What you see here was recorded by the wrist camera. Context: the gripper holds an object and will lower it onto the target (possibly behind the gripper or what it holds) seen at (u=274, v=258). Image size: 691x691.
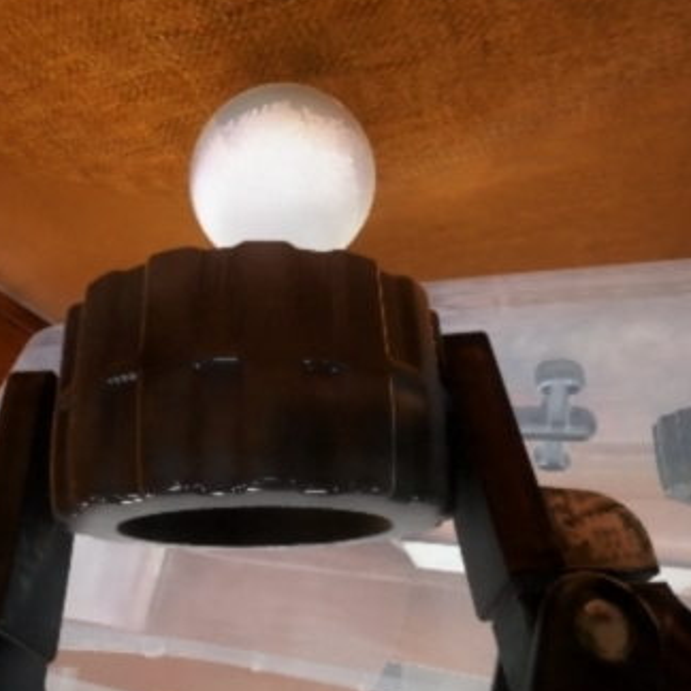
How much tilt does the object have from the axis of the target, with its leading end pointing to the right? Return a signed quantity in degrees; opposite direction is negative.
-6
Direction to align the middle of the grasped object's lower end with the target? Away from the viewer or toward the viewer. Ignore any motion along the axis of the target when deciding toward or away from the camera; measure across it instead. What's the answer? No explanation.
Away
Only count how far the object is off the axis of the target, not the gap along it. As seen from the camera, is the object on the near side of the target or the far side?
near
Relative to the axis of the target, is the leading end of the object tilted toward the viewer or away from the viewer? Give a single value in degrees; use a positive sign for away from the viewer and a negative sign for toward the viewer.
0
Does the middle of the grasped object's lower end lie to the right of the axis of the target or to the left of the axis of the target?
Left
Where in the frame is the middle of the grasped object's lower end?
(251, 337)
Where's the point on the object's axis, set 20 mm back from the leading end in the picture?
(253, 453)
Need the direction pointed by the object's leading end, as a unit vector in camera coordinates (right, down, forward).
[-0.01, -0.90, 0.44]
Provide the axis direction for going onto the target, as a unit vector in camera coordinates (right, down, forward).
[0.10, -0.90, 0.44]
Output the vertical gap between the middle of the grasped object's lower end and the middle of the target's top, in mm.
17.8 mm
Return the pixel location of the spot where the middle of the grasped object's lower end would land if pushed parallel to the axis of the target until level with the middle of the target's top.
(260, 249)
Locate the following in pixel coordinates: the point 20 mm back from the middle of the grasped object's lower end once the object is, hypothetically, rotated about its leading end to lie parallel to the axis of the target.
(239, 452)
